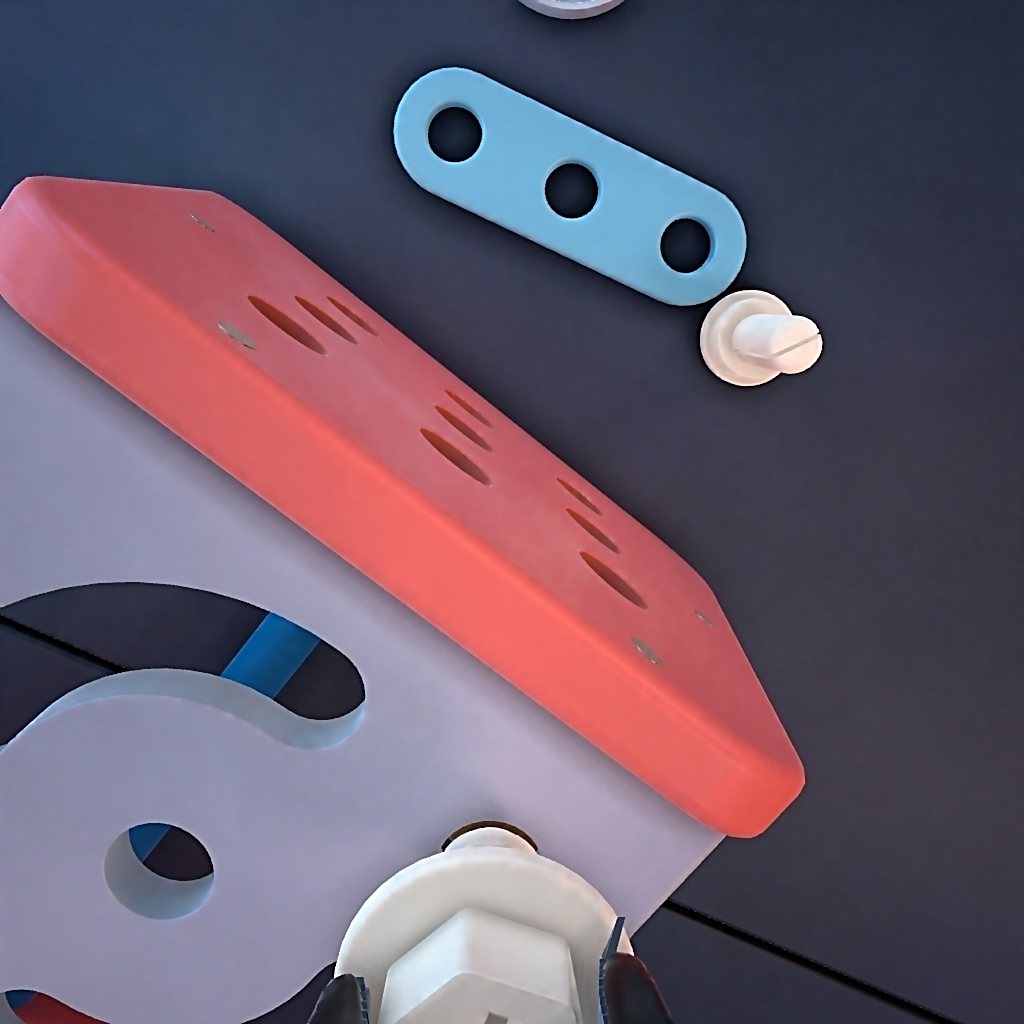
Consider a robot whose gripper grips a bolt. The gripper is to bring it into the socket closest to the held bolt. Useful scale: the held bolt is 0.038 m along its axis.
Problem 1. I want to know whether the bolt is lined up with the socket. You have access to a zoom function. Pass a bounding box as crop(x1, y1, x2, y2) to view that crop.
crop(280, 624, 680, 1024)
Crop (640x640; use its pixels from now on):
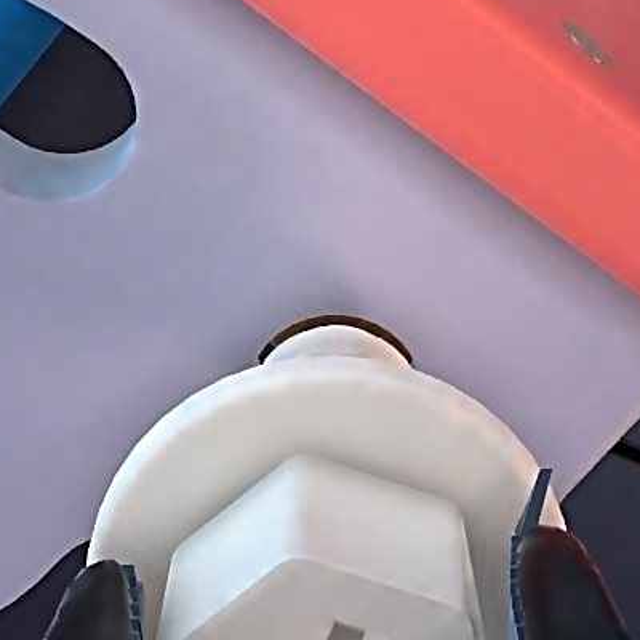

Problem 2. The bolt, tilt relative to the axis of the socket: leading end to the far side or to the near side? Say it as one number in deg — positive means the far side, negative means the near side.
4

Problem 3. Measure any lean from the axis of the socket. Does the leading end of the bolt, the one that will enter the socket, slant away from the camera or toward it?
away

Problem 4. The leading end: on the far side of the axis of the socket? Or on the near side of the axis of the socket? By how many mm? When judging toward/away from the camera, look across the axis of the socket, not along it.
Near side, 4.0 mm

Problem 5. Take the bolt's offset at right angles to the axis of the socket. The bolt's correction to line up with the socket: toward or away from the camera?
Away
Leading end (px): [331, 389]
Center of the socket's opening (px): [334, 393]
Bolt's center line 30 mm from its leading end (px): [322, 632]
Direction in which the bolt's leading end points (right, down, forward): [-0.01, -0.15, 0.99]
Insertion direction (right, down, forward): [-0.01, -0.22, 0.98]
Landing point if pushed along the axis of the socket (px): [333, 353]
